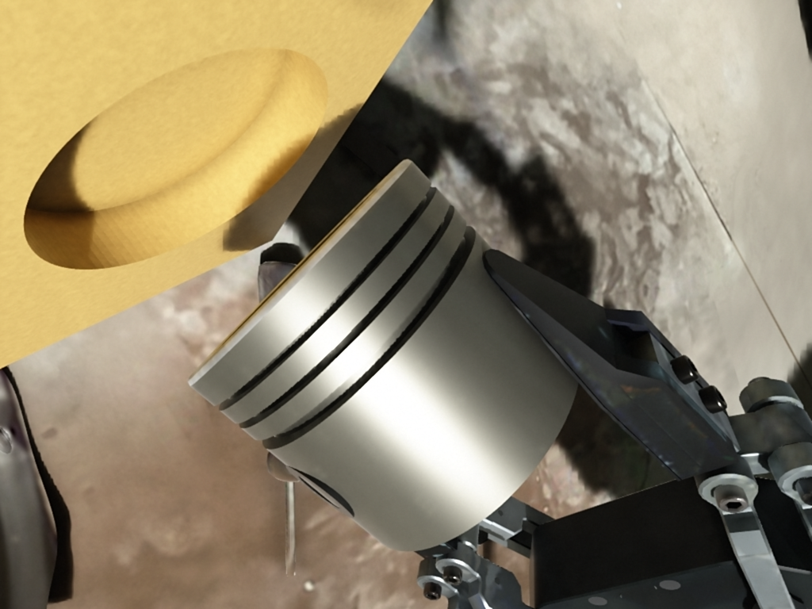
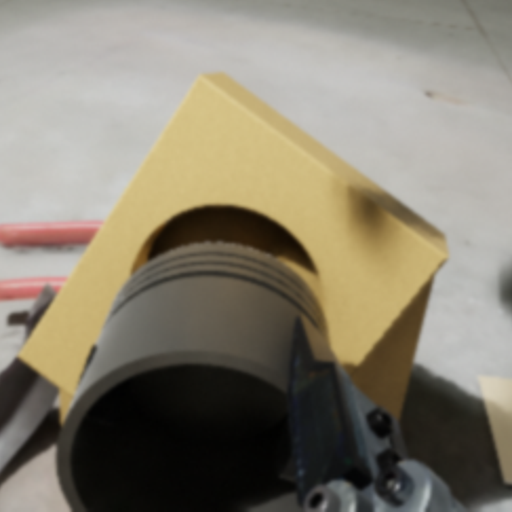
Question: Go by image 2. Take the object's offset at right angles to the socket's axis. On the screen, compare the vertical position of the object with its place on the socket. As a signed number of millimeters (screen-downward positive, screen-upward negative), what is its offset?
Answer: +1.8 mm
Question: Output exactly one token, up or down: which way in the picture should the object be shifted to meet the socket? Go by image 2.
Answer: up
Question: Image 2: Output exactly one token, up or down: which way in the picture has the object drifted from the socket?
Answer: down
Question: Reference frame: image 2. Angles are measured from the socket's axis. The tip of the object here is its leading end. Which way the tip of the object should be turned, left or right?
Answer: It should be turned to the right.
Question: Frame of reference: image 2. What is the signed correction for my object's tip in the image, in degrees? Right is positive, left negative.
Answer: 9°
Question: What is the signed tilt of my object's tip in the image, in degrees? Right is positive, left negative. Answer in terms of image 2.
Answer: -9°
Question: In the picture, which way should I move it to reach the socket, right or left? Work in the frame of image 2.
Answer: left
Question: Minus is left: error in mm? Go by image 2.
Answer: 4.6 mm
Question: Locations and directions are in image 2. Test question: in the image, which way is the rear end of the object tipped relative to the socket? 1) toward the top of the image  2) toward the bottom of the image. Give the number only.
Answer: 2
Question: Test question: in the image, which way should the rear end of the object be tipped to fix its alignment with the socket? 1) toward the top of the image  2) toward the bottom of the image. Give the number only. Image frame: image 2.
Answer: 1
